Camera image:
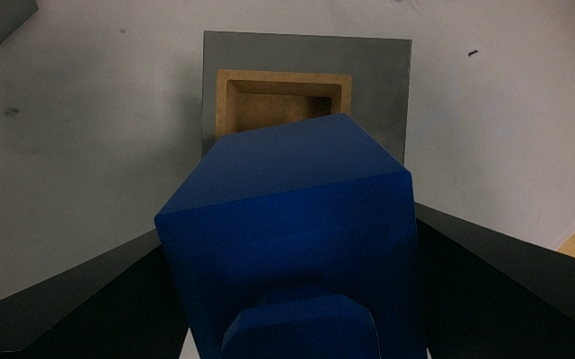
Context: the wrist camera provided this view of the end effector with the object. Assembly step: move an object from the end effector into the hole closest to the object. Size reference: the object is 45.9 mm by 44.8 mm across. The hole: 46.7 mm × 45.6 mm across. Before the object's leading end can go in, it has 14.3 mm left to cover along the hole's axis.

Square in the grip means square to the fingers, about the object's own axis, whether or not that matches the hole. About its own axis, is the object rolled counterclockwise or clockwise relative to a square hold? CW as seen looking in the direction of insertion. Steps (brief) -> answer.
Across its leading end, its midline runs from (234, 193) to (355, 171)
Square in the fingers, that would run from (232, 186) to (355, 178)
So it's rolled about 7° counterclockwise
Answer: counterclockwise

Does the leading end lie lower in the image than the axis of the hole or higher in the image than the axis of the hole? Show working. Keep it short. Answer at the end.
Leading end at (294, 182), hole at (282, 138)
Gap along the axis ≈ 14.3 mm
Pushed straight in, it lands at (293, 179)
Its miss has a component of 41.7 px down in the image
Scale that way ≈ 2.44 px/mm
Offset = 41.7 / 2.44 = 17.1 mm
Answer: lower

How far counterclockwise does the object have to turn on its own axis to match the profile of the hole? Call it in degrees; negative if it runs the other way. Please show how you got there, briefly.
Across its leading end, its midline runs from (234, 193) to (355, 171)
Matched to the hole, that would run from (232, 180) to (355, 185)
So it's rolled about 13° counterclockwise
Answer: -13

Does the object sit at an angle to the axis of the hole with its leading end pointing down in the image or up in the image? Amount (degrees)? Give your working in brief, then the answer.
Leading end at (294, 182)
50 mm back along its center line: (298, 249)
If it were straight, that would be at (297, 199)
The difference has a component of 51.3 px down in the image
At about 4.13 px/mm, that's 51.3 / 4.13 = 12.4 mm
Its back end leans asin(12.4 / 50) = 14° that way, so its leading end points up in the image
Answer: up, 14°
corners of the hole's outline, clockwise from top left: (226, 79), (341, 84), (336, 196), (223, 191)
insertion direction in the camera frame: [0.00, -0.07, 1.00]
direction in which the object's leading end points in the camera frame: [0.00, -0.32, 0.95]
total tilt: 14°
